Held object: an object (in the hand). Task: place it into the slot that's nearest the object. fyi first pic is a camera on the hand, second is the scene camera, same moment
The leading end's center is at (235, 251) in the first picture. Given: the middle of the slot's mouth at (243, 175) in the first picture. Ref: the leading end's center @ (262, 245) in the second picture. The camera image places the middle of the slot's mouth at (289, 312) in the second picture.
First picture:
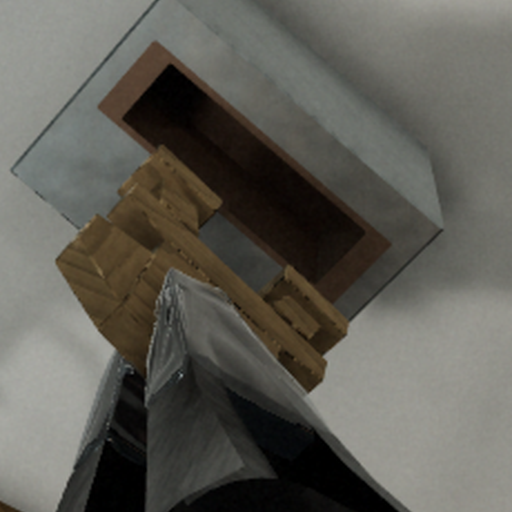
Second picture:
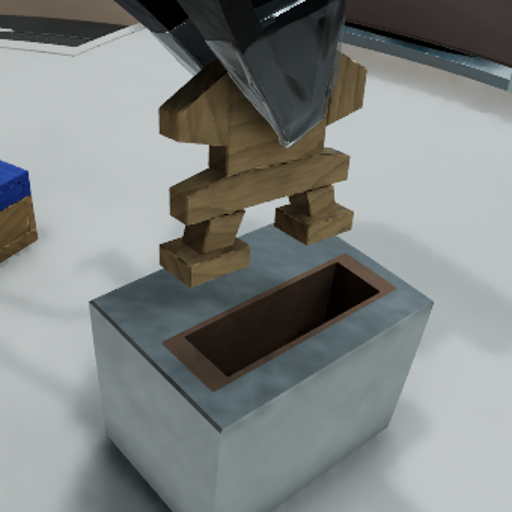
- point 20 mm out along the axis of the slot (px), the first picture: (232, 213)
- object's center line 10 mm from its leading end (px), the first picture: (224, 276)
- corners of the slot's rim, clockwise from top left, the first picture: (170, 62), (367, 232), (314, 285), (120, 118)
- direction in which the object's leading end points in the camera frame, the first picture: [0.24, -0.23, 0.94]
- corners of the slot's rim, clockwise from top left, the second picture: (183, 337), (337, 261), (380, 292), (227, 377)
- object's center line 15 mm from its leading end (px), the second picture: (266, 182)
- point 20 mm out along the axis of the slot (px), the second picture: (300, 241)
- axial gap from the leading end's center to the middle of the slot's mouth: 17.7 mm
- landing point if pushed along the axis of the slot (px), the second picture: (255, 308)
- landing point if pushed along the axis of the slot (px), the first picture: (245, 214)
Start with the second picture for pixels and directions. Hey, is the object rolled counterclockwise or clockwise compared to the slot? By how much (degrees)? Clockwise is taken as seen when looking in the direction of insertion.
2° clockwise
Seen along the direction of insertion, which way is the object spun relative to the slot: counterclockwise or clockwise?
It's spun clockwise.
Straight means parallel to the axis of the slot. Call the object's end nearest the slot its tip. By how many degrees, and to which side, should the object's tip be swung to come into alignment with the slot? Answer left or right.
2 degrees, left
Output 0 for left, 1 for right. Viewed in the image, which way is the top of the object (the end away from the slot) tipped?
0
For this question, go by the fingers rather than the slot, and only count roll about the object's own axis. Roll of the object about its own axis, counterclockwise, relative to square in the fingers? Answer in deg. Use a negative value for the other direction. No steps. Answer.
-1
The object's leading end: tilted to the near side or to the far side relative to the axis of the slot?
near side
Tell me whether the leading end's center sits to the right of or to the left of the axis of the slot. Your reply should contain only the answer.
left
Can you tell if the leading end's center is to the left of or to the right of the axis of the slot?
left
